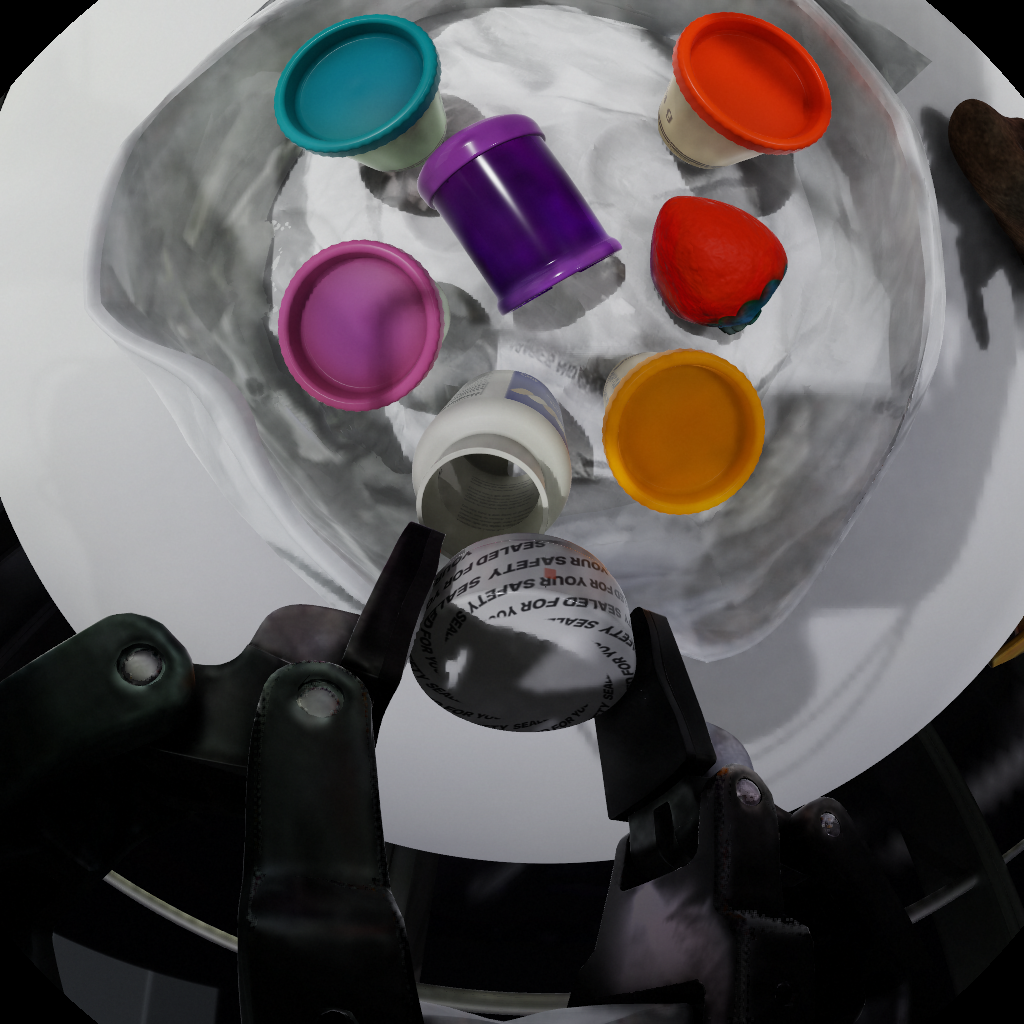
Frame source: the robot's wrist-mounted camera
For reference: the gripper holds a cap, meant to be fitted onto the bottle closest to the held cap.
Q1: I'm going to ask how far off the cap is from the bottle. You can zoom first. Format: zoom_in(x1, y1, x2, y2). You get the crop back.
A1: zoom_in(360, 360, 750, 750)
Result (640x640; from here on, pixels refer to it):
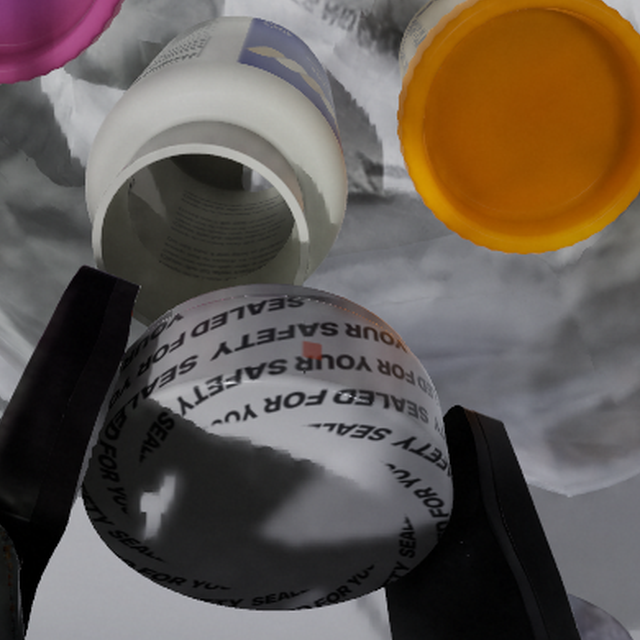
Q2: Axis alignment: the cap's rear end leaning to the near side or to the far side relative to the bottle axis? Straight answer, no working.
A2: far side
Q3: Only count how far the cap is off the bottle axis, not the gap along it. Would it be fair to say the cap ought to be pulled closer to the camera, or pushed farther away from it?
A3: pulled
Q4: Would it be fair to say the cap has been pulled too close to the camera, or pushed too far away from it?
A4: pushed
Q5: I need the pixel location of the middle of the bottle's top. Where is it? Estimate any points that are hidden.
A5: (199, 250)
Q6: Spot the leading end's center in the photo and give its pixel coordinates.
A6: (271, 406)
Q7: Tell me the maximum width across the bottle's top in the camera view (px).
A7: 221 px
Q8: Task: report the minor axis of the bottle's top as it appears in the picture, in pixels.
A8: 196 px
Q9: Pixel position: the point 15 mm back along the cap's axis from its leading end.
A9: (266, 502)
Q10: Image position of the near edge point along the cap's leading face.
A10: (296, 282)
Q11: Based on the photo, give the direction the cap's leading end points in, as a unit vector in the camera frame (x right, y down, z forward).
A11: [0.06, -0.52, 0.85]
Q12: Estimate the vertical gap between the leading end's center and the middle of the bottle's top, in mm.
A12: 26.4 mm
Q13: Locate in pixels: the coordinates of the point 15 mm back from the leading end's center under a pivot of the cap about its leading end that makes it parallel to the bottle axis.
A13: (267, 493)
